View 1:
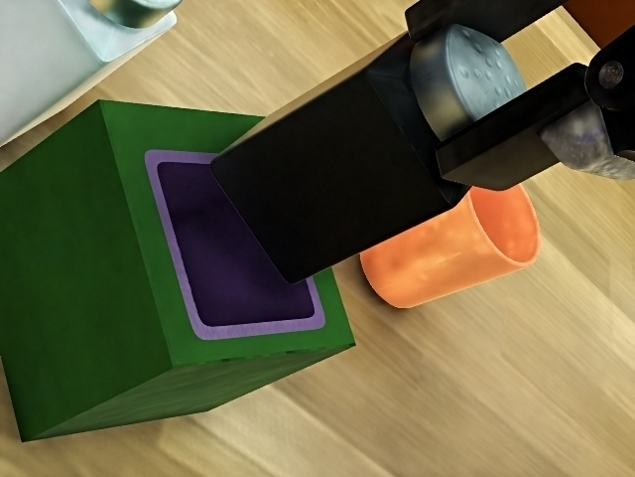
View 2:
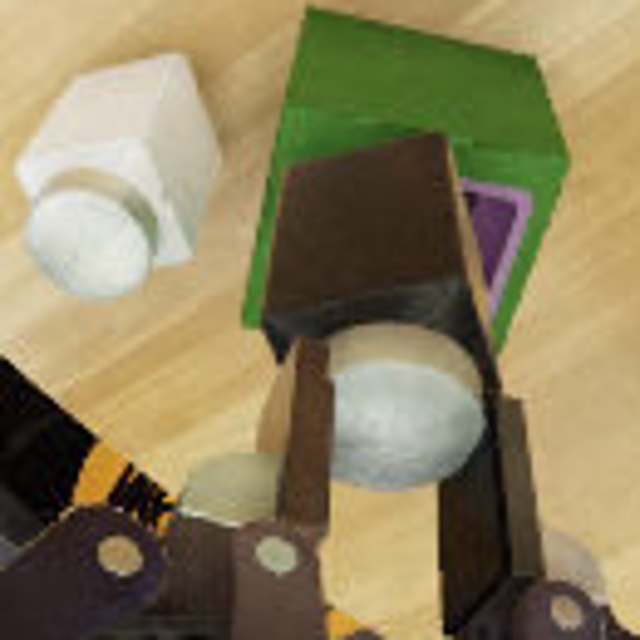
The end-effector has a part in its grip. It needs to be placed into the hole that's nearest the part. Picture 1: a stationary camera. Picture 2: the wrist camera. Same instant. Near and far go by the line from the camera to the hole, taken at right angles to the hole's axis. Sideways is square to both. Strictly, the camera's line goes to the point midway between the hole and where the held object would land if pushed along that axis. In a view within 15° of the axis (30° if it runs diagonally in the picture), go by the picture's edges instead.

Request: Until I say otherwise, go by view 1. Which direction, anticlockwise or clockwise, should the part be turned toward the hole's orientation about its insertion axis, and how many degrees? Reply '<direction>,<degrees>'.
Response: clockwise,28

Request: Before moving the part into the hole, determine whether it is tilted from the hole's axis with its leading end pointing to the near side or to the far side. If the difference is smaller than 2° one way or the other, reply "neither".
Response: neither

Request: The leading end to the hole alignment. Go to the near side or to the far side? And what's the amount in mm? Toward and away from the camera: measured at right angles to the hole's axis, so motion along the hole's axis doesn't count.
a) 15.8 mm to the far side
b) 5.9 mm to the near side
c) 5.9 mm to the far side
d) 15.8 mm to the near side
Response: d

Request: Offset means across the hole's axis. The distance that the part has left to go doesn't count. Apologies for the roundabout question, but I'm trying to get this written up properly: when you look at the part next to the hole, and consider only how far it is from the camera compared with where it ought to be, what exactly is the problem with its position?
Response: It's too far from the camera

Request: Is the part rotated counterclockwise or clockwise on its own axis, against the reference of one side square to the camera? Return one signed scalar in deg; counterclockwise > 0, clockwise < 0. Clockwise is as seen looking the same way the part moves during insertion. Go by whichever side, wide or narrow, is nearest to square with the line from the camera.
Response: 8

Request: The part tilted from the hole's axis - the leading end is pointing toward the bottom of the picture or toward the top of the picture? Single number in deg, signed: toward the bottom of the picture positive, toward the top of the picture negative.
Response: -1

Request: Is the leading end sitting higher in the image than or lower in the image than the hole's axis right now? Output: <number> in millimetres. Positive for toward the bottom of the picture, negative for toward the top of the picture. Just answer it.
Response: -4.4

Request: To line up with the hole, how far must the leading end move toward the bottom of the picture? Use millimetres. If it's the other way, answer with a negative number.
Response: 4.4

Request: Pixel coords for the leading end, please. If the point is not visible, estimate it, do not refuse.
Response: [279, 198]

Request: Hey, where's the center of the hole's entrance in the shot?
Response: [238, 242]

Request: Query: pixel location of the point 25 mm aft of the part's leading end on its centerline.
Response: [353, 157]

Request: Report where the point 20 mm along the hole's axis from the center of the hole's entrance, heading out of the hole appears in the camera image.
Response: [297, 209]

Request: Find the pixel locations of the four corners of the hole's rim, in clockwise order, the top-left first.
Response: [153, 160], [270, 167], [317, 317], [201, 327]

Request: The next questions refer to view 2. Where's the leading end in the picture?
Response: [383, 213]

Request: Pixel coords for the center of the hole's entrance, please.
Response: [411, 257]

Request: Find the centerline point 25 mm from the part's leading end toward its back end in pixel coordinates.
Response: [384, 283]

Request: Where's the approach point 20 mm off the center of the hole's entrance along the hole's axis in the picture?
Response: [413, 311]

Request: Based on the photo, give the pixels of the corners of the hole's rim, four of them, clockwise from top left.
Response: [341, 165], [521, 201], [473, 336], [307, 307]

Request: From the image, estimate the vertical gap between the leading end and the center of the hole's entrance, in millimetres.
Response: 5.1

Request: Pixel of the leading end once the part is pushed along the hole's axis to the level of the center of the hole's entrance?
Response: [383, 201]

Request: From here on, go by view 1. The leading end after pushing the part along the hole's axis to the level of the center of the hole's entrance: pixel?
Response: [265, 206]
